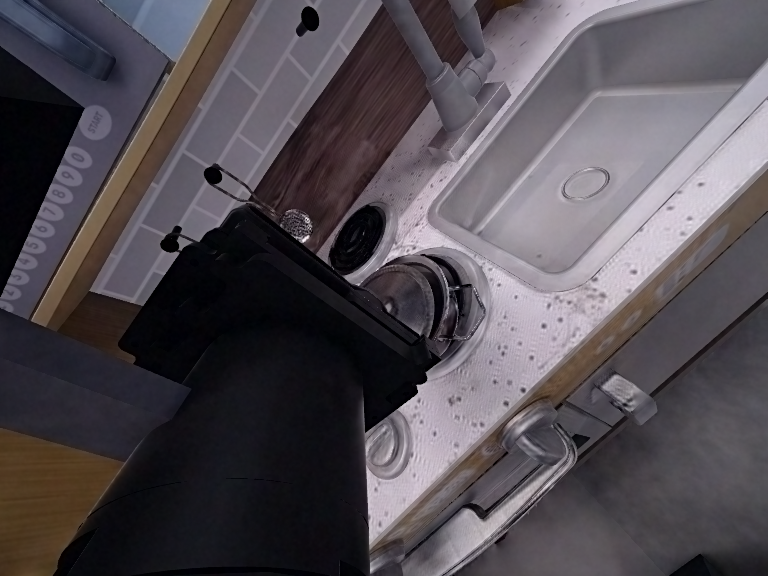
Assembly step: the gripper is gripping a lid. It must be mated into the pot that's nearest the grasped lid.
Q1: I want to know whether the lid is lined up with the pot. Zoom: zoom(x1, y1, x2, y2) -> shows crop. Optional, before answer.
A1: zoom(270, 230, 500, 460)
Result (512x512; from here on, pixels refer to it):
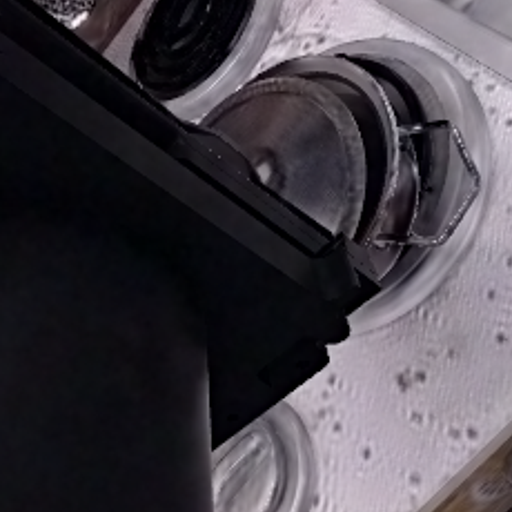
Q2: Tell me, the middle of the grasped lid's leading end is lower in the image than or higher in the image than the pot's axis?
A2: Lower
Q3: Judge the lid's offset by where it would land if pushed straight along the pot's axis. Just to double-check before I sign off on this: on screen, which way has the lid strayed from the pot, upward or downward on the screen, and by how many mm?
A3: Downward, 10.0 mm
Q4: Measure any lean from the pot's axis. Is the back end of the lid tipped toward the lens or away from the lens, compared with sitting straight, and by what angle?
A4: Toward the lens, 3.3°
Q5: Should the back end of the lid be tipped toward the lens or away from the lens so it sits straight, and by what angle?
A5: Away from the lens, 3.3°
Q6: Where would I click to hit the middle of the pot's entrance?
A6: [271, 176]
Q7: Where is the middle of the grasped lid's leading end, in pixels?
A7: [248, 195]
